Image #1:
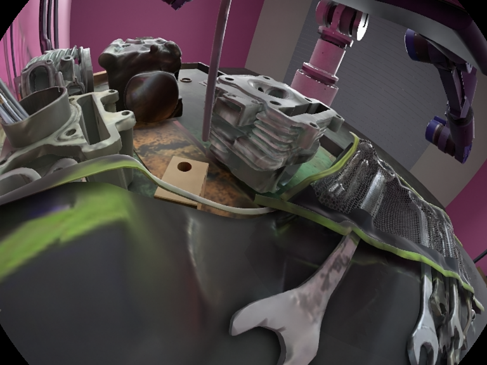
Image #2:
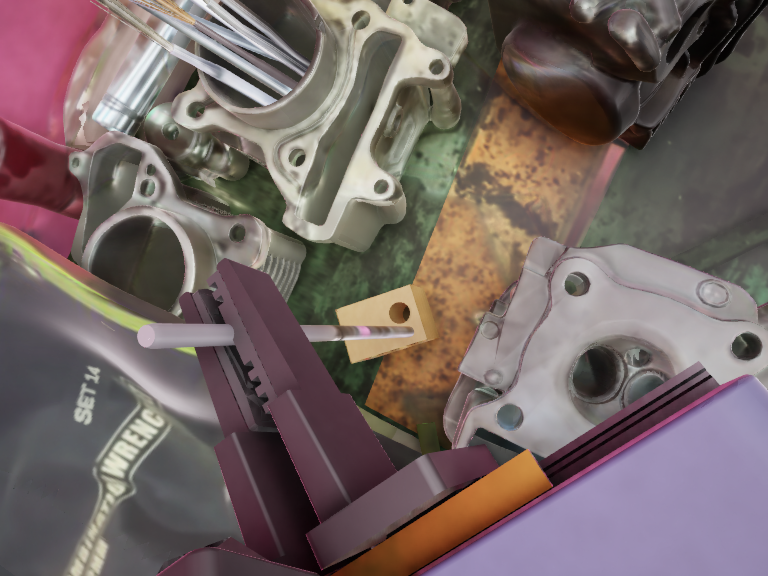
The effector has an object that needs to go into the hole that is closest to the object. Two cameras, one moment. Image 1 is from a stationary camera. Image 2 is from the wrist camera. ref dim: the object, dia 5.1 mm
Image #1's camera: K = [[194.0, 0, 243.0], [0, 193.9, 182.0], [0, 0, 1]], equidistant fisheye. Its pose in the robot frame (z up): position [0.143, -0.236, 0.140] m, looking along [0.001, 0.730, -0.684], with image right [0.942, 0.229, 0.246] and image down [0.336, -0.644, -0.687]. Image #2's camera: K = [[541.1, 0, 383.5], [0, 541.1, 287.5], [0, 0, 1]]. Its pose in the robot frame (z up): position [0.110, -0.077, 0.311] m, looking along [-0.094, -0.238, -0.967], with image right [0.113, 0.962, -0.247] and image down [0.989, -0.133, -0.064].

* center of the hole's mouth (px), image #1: [184, 166]
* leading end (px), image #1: [205, 139]
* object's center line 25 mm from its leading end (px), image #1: [208, 108]
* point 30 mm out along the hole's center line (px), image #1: [186, 132]
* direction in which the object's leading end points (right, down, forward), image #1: [-0.20, 0.63, 0.75]
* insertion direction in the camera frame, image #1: [-0.25, 0.69, 0.68]
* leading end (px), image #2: [409, 331]
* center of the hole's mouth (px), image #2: [399, 312]
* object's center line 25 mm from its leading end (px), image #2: [392, 332]
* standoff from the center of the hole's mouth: 23 mm
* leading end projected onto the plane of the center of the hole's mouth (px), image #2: [418, 331]
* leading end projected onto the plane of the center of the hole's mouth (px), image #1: [201, 164]

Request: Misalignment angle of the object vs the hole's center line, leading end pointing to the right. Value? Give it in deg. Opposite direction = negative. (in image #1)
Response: 3

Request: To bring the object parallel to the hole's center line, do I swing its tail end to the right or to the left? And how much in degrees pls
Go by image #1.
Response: 3° right

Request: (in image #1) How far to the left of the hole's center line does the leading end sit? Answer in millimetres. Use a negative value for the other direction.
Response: -13

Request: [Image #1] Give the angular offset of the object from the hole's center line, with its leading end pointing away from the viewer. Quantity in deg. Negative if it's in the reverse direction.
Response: 5

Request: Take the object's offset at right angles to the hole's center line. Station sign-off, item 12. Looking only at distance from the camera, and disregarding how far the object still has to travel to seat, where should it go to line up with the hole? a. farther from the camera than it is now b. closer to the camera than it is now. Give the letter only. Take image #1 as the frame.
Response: b

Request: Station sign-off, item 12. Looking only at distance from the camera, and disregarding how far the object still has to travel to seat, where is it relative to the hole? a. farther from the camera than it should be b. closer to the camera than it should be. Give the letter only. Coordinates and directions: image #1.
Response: a

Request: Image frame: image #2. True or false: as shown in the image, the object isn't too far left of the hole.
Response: True

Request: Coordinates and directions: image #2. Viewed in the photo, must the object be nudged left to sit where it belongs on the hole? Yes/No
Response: Yes
